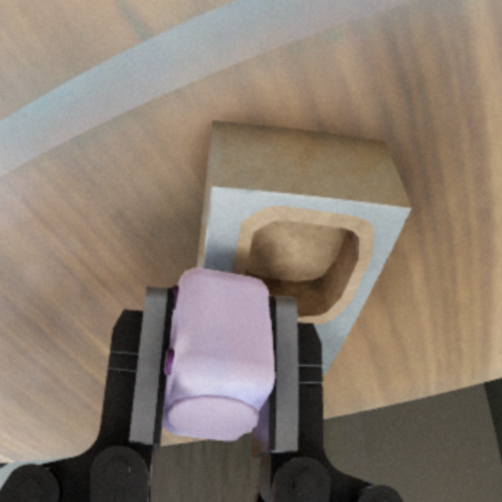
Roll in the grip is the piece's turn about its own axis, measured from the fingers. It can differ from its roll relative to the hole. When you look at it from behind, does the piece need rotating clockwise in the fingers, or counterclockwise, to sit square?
counterclockwise
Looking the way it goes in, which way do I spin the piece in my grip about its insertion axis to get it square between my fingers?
Counterclockwise
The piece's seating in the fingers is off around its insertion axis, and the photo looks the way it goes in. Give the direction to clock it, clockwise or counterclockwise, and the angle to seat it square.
counterclockwise, 6°
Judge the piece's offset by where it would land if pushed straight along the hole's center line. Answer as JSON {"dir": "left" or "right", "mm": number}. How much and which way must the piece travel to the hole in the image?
{"dir": "right", "mm": 23.1}
